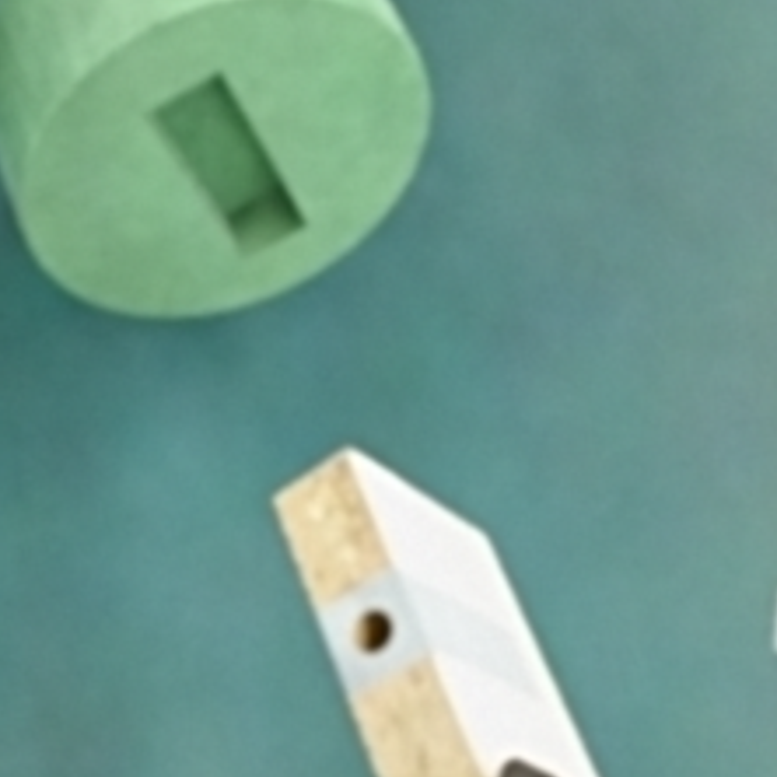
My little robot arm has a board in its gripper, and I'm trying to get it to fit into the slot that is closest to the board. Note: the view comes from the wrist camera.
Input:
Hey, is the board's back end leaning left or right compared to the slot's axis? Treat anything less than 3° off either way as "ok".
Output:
ok
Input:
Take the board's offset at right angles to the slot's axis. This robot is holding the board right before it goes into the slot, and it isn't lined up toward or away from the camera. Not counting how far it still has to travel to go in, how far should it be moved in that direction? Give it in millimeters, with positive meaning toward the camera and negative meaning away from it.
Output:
+1.7 mm
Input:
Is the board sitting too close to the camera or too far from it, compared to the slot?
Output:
Too far
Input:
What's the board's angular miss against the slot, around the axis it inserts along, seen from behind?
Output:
14 degrees counterclockwise
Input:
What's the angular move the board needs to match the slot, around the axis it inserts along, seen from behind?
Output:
14 degrees clockwise
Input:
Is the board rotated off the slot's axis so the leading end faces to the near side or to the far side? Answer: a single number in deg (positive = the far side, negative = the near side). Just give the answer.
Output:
4
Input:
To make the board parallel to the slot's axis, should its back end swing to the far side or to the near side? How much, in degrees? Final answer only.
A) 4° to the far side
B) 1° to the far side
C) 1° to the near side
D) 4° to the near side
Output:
A
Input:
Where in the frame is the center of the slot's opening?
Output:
[232, 174]
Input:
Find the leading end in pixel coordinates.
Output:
[387, 519]
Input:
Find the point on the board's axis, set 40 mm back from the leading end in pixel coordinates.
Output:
[464, 701]
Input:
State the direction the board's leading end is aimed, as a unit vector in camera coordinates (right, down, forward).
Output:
[-0.33, -0.82, 0.46]
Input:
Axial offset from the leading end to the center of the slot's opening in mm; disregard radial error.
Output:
89.6 mm
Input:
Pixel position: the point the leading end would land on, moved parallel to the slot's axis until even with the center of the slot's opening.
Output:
[233, 180]
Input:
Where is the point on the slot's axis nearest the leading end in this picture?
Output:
[387, 515]
